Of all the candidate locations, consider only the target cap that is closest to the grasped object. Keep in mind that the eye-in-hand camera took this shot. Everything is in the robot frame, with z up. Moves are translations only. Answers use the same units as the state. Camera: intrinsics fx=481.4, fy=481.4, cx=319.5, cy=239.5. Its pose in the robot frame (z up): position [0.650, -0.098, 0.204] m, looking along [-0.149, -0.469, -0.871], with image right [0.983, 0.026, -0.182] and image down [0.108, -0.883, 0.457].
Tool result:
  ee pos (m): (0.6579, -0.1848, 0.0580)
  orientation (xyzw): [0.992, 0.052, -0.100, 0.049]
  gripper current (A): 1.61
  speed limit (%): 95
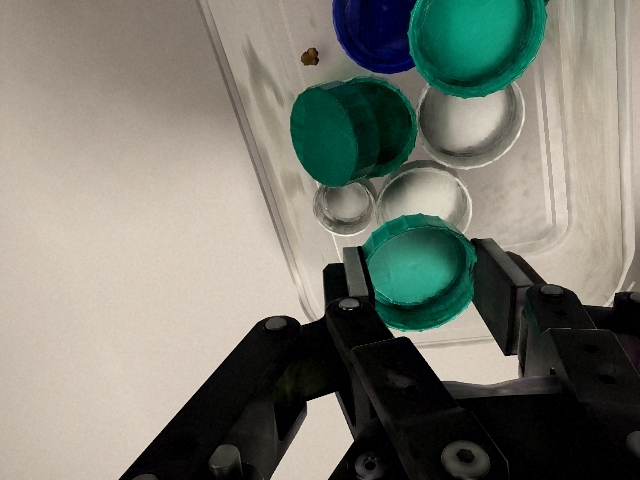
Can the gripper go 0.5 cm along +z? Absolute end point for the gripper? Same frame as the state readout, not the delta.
(0.6579, -0.1848, 0.0630)
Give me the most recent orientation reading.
[0.992, 0.052, -0.100, 0.049]
